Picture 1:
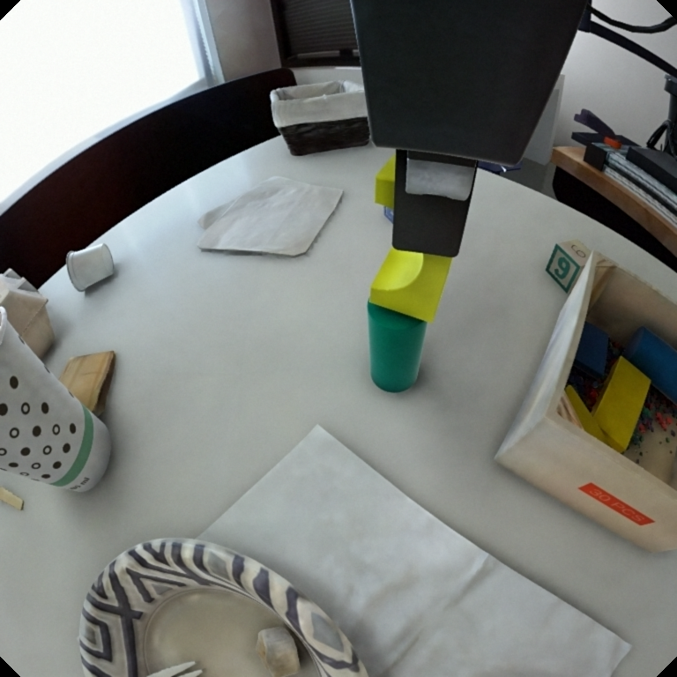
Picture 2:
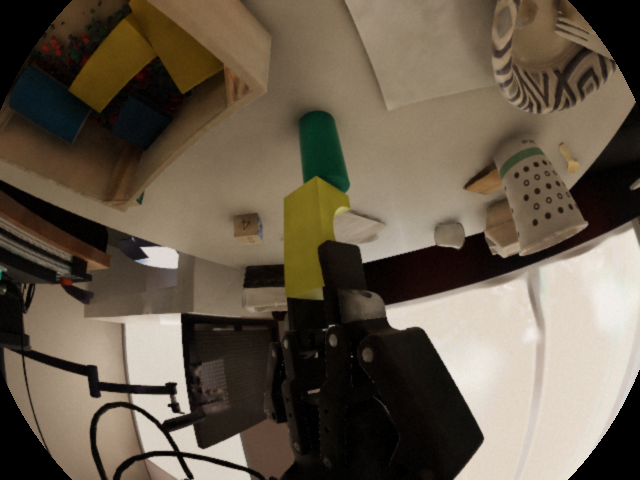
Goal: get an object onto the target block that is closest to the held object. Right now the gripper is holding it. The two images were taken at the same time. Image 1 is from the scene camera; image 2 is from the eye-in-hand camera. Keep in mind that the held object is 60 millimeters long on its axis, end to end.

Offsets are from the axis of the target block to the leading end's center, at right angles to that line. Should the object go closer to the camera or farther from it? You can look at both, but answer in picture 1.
Closer
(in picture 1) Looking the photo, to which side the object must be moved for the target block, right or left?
Left
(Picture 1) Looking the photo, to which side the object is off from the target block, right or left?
Right
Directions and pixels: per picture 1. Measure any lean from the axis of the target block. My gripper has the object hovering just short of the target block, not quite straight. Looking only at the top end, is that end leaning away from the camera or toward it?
Toward the camera.
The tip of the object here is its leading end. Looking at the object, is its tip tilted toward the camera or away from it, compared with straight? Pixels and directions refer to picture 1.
away
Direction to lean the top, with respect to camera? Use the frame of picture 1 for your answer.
Away from the camera.
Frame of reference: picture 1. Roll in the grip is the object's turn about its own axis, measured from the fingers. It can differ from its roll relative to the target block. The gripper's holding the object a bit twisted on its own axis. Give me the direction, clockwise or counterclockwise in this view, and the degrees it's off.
Clockwise, 12°
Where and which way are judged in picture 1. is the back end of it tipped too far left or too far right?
right
